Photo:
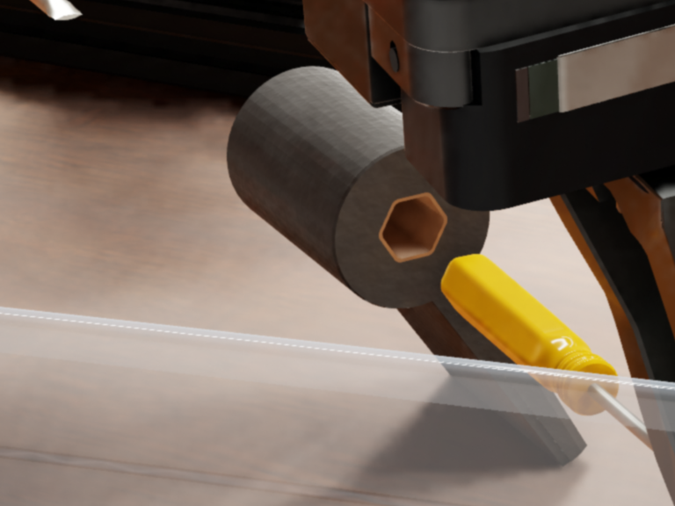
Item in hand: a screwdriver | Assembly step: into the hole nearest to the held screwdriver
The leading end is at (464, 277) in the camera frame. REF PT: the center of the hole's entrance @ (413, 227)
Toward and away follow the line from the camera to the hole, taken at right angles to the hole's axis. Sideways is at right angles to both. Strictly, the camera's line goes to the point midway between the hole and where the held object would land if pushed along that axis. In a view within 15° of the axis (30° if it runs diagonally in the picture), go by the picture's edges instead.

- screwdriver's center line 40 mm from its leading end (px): (560, 361)
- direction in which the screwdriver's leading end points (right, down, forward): [-0.33, -0.29, 0.90]
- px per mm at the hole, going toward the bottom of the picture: 6.1

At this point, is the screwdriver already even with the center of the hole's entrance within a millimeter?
no
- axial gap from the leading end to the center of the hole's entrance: 17 mm
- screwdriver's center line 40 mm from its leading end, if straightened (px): (585, 368)
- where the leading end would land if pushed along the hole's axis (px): (416, 241)

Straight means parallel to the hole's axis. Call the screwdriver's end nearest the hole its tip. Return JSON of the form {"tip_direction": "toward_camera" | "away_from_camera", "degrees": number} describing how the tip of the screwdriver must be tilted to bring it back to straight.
{"tip_direction": "toward_camera", "degrees": 6}

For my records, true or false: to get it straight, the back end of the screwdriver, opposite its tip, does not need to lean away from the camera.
False

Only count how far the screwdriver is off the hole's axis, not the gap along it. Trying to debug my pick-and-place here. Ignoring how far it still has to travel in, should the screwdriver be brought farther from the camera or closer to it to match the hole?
Closer
